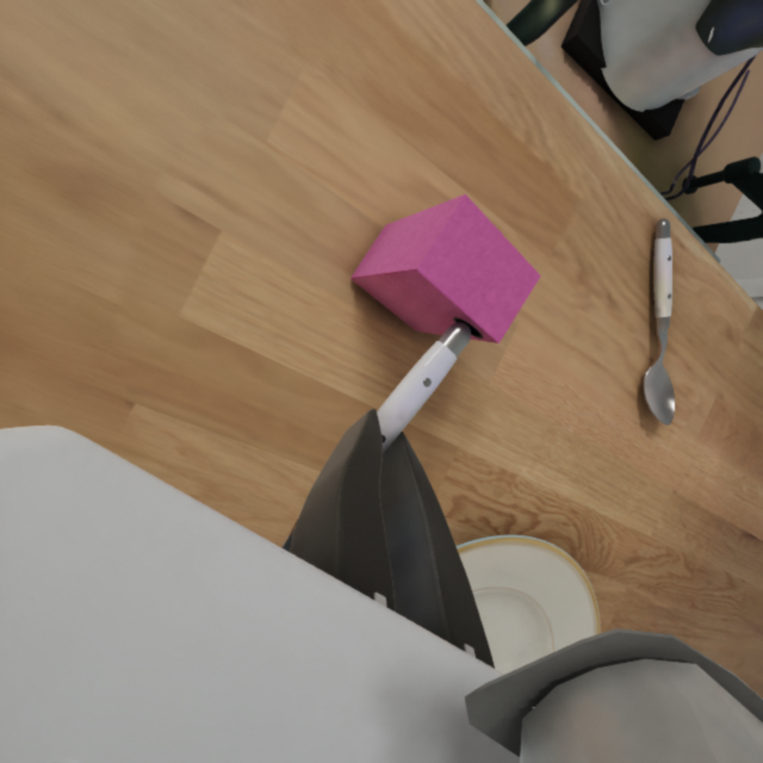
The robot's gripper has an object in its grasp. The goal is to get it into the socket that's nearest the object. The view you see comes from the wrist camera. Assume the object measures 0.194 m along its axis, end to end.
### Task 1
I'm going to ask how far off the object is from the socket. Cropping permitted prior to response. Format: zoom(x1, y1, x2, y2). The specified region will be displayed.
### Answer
zoom(360, 290, 530, 460)
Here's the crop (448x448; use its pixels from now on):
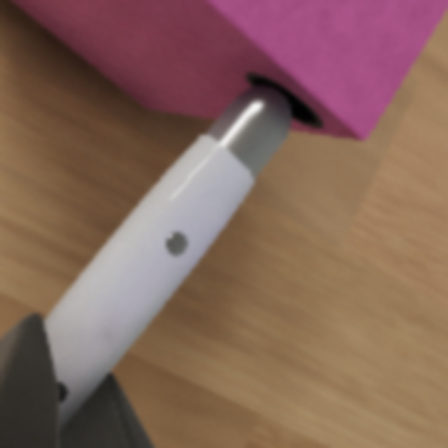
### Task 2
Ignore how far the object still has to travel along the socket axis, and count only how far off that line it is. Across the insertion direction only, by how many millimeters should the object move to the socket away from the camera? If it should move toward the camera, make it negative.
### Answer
+7.1 mm
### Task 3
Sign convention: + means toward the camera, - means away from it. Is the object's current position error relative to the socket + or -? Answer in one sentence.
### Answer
The error is +.
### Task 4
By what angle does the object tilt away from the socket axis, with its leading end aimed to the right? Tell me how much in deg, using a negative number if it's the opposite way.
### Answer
7
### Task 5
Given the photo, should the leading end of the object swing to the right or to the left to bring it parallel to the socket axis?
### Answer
Left
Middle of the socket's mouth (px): (284, 100)
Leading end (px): (280, 93)
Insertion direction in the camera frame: [0.54, -0.84, 0.07]
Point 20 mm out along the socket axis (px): (227, 191)
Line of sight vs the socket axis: 73 degrees
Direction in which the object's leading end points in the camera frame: [0.63, -0.77, 0.10]
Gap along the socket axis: 1.4 mm
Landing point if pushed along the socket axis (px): (284, 87)
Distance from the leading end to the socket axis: 7.2 mm
